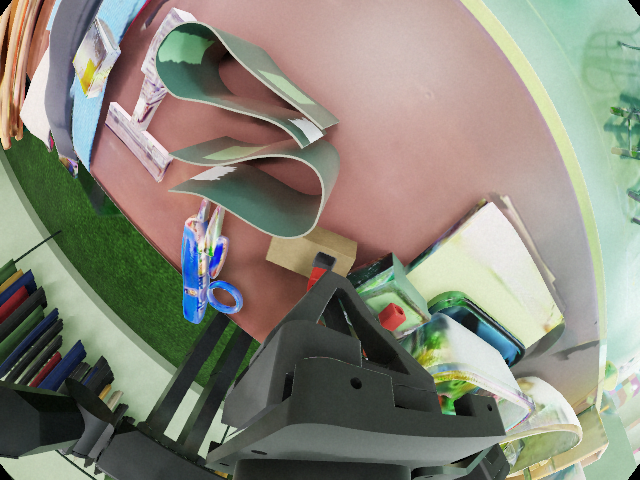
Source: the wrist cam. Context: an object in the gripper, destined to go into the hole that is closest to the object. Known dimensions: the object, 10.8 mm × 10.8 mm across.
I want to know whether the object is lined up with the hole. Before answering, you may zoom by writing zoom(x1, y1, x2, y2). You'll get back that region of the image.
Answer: zoom(270, 220, 370, 320)
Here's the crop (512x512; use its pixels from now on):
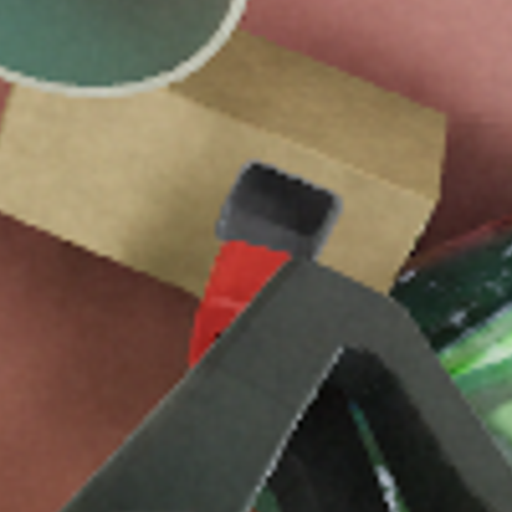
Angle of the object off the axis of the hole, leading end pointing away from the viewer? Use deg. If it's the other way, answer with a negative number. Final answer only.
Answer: 0.8
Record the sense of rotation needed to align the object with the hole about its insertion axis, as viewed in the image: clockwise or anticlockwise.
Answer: clockwise
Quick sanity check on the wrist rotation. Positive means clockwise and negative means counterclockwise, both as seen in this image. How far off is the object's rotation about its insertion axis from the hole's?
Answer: -9.8°
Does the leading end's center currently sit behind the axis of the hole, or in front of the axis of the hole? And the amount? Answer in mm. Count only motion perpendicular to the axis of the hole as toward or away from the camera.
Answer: 4 mm behind
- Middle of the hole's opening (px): (277, 218)
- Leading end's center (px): (261, 284)
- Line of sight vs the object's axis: 36.0°
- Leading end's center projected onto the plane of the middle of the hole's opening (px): (273, 245)
